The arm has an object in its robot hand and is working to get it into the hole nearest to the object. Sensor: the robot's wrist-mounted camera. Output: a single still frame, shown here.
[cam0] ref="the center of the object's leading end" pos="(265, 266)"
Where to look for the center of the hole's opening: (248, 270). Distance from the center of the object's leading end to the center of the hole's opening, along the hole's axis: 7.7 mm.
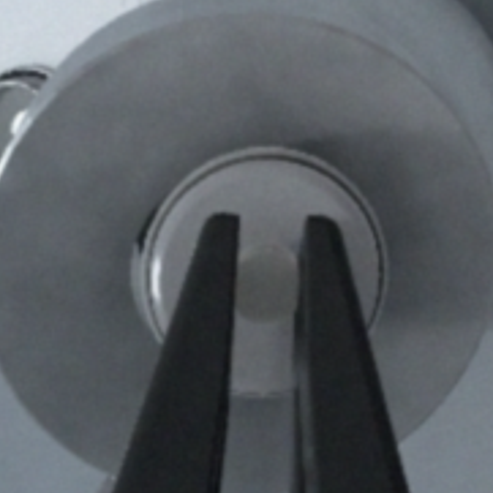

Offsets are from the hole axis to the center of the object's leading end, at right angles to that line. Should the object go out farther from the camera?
Yes
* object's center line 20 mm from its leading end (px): (267, 293)
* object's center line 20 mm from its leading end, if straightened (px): (276, 344)
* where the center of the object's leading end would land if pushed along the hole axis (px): (261, 242)
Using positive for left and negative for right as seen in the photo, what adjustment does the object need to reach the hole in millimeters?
+2.2 mm
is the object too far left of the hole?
no
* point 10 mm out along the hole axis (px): (251, 305)
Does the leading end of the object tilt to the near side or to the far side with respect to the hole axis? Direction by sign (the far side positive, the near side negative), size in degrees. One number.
+16
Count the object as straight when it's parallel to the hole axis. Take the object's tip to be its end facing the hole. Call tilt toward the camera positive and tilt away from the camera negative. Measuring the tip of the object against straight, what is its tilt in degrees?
-16°
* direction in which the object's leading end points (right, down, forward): [-0.11, 0.07, 0.99]
